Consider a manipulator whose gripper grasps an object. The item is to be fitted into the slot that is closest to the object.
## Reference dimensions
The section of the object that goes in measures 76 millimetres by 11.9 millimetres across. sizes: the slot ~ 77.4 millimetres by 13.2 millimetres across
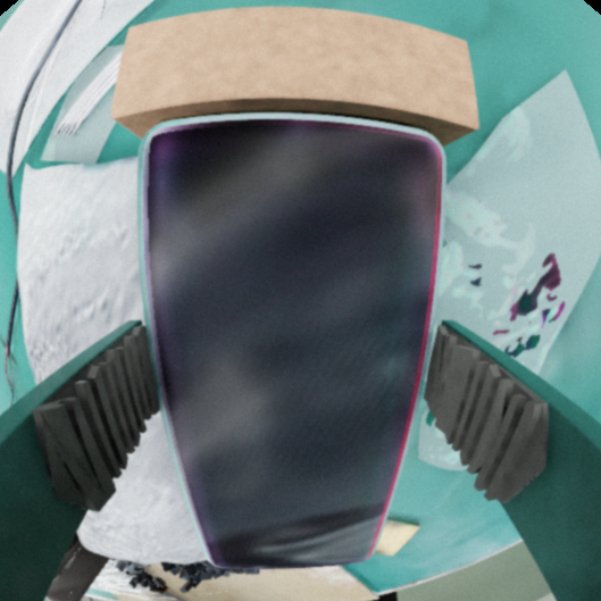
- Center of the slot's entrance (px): x=295, y=119
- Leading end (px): x=296, y=118
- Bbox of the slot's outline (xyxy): [167, 119, 421, 138]
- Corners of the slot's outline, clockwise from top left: x=167, y=119, x=421, y=126, x=406, y=138, x=180, y=133
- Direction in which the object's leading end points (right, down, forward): [0.02, -0.93, -0.36]
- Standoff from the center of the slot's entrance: 9 mm
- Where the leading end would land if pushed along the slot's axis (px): x=296, y=88

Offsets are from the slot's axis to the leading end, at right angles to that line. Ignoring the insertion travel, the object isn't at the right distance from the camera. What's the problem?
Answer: It's too close to the camera.

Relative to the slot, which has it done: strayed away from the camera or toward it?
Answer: toward

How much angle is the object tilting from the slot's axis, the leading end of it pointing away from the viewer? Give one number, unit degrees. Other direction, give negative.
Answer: -3

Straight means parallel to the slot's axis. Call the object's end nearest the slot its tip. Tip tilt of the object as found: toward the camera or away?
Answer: As found, the tip is tilted 3° toward the camera.

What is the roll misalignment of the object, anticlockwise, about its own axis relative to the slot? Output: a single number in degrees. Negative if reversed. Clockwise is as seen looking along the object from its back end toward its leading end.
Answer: -1
